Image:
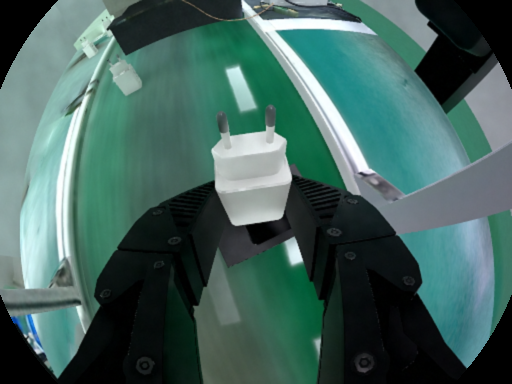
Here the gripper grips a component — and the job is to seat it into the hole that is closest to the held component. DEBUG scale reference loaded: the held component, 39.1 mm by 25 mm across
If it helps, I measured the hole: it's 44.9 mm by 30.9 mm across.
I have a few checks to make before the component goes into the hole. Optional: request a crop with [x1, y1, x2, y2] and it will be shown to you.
[150, 40, 390, 280]
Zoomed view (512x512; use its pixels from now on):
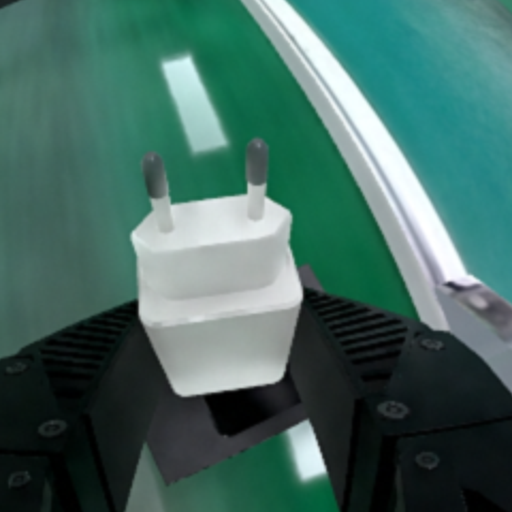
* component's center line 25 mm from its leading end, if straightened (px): (222, 341)
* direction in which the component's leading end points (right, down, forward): [0.04, 0.47, 0.88]
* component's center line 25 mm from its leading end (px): (221, 324)
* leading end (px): (225, 358)

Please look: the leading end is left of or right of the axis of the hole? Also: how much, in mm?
12 mm left
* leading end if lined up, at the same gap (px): (258, 374)

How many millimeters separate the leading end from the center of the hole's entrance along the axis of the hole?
Can't tell exactly when looking along the axis: probably 12 to 29 mm. A side view would settle it.

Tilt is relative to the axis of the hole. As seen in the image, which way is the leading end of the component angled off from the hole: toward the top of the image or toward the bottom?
bottom

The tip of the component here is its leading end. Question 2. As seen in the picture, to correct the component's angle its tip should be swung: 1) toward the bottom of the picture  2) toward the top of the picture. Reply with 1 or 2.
2

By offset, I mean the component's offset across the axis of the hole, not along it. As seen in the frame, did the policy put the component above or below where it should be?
Above

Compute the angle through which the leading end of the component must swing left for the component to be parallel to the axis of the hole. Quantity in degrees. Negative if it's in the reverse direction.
1

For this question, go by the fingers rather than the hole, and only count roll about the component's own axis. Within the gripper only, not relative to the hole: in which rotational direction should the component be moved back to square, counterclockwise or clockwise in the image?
Clockwise

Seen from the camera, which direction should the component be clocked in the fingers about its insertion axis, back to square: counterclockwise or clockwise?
clockwise
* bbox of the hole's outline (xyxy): [187, 322, 324, 441]
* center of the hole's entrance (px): (256, 381)

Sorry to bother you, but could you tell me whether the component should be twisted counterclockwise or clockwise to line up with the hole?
Counterclockwise

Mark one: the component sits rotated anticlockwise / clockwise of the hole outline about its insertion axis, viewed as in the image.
clockwise
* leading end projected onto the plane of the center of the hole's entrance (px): (226, 366)
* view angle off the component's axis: 24 degrees
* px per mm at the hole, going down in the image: 2.5
